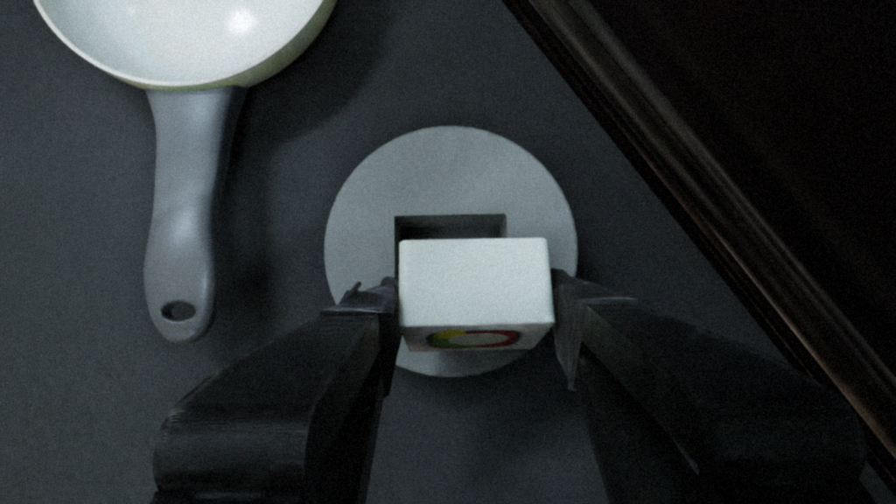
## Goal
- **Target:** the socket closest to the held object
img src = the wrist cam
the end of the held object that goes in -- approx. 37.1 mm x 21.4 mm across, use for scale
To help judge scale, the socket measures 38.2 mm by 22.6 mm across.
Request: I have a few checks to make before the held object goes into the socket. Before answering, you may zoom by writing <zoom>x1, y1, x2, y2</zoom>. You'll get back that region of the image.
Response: <zoom>290, 130, 650, 490</zoom>
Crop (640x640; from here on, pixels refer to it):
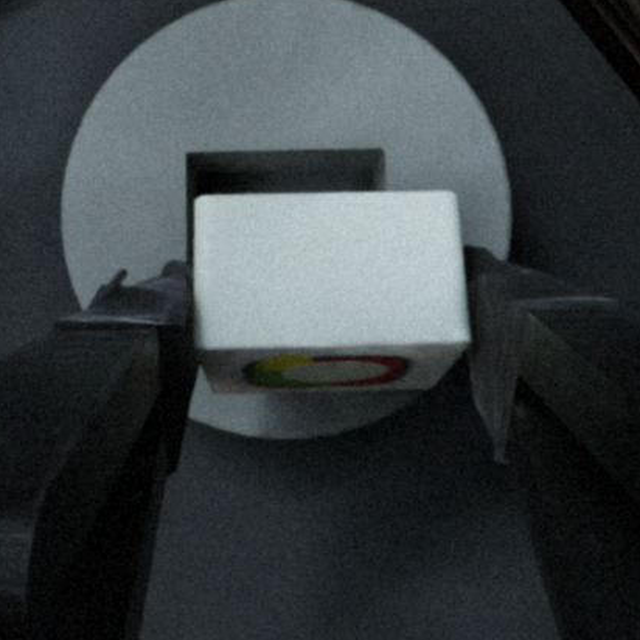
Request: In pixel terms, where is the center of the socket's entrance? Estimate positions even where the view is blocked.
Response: (286, 208)
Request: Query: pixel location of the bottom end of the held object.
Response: (321, 331)
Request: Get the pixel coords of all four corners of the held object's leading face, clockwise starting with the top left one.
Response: (212, 274), (424, 269), (433, 389), (213, 395)
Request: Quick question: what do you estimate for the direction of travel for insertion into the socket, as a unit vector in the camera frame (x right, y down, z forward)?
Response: [-0.01, 0.13, 0.99]
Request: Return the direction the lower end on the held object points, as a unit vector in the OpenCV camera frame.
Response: [-0.01, 0.34, 0.94]
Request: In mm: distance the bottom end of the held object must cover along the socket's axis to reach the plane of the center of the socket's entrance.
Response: Hard to tell when looking along the axis: roughly 14 to 34 mm. A side view would help.
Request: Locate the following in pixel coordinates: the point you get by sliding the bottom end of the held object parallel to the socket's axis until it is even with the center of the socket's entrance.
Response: (316, 333)
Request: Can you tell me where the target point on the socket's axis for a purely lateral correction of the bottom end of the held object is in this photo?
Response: (287, 192)
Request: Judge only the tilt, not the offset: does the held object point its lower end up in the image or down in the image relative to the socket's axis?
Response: Down
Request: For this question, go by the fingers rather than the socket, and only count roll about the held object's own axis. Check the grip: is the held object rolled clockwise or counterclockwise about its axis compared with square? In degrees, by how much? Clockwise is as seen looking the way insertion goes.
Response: 1 degree counterclockwise
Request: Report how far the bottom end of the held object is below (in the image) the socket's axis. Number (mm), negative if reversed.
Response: +23.6
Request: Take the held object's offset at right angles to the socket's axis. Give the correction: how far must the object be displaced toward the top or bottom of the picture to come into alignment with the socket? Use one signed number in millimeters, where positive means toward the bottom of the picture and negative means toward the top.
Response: -23.6 mm
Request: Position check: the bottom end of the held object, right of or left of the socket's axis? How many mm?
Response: 5.6 mm right
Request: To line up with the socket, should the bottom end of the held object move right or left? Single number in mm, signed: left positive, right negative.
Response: +5.6
